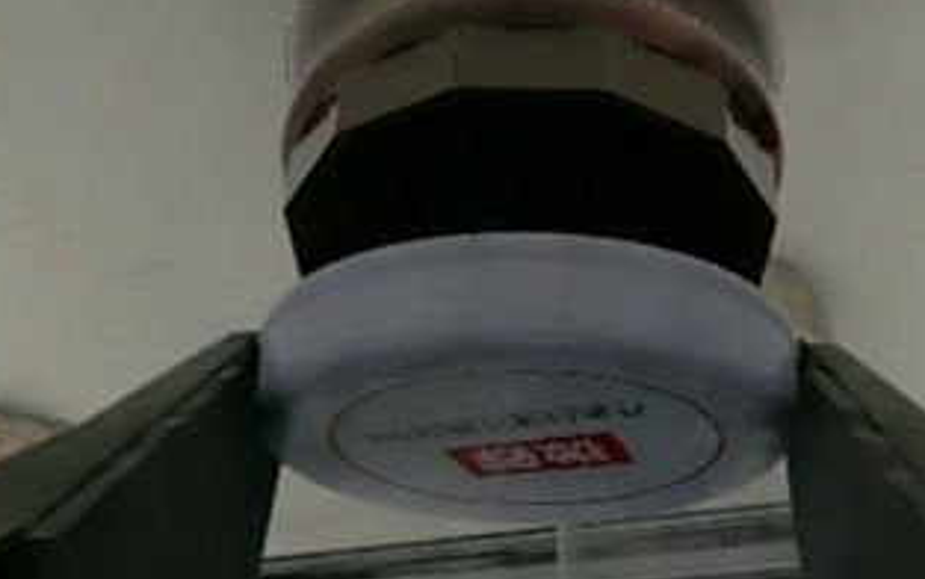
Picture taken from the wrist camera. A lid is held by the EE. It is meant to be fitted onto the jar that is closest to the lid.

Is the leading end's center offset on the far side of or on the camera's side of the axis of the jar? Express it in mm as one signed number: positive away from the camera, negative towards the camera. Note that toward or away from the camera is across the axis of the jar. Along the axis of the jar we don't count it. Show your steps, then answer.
Leading end at [528, 359], jar at [529, 254]
Gap along the axis ≈ 6.9 mm
Pushed straight on, it lands at [529, 311]
Its miss has a component of 56.4 px away from the camera
Scale that way ≈ 4.86 px/mm
Offset = 56.4 / 4.86 = 11.6 mm
Answer: 11.6

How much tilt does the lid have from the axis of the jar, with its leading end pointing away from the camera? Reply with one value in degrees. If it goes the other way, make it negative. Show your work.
Leading end at [528, 359]
10 mm back along its center line: [526, 439]
If it were straight, that would be at [526, 434]
The difference has a component of 5.8 px away from the camera
At about 4.12 px/mm, that's 5.8 / 4.12 = 1.4 mm
Its back end leans asin(1.4 / 10) = 8° that way, so its leading end points towards the camera
Answer: -8

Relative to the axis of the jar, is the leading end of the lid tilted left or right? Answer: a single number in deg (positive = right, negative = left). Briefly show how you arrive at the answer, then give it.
Leading end at [528, 359]
10 mm back along its center line: [526, 439]
If it were straight, that would be at [526, 434]
The difference has a component of 0.8 px right
At about 8.75 px/mm, that's 0.8 / 8.75 = 0.1 mm
Its back end leans asin(0.1 / 10) = 1° that way, so its leading end points left
Answer: -1
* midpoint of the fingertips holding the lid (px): [527, 327]
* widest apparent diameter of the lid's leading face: 538 px
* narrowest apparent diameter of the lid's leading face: 218 px
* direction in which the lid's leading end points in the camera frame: [0.01, -0.90, 0.44]
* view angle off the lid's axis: 67°
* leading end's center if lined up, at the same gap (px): [528, 304]
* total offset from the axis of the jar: 11.6 mm
